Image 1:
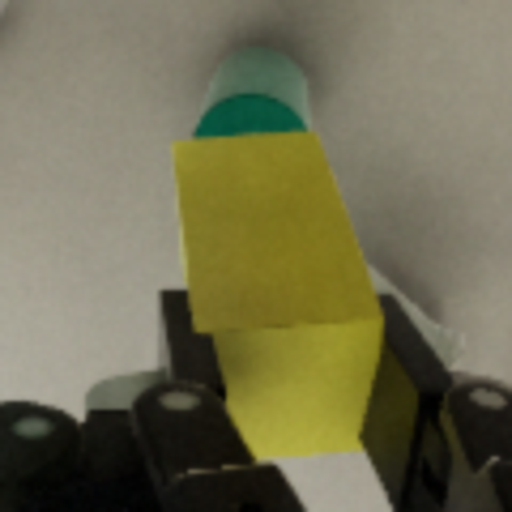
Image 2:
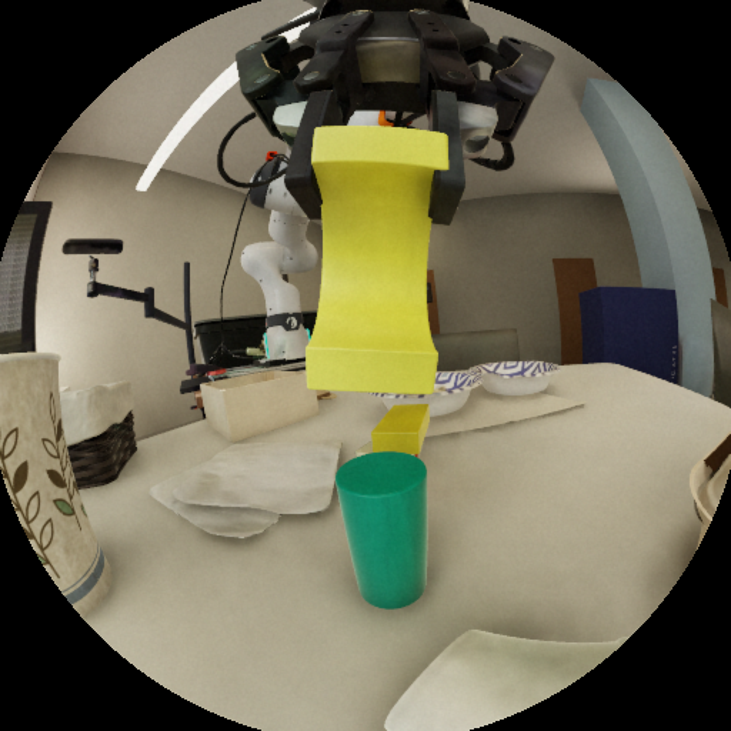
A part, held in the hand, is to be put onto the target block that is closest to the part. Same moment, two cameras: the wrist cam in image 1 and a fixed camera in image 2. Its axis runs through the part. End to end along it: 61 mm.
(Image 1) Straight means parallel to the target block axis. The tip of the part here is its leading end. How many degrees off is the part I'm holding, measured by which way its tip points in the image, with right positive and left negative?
-10.3°

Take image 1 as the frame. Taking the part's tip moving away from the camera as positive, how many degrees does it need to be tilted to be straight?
11.3°

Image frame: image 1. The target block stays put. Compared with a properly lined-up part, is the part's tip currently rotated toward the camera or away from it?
The tip is rotated 11.3° toward the camera.

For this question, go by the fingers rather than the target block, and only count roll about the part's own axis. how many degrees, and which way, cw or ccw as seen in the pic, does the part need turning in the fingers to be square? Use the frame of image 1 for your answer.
7.3° cw

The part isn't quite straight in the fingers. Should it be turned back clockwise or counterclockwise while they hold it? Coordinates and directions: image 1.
It should be turned back clockwise, 7.3 degrees.
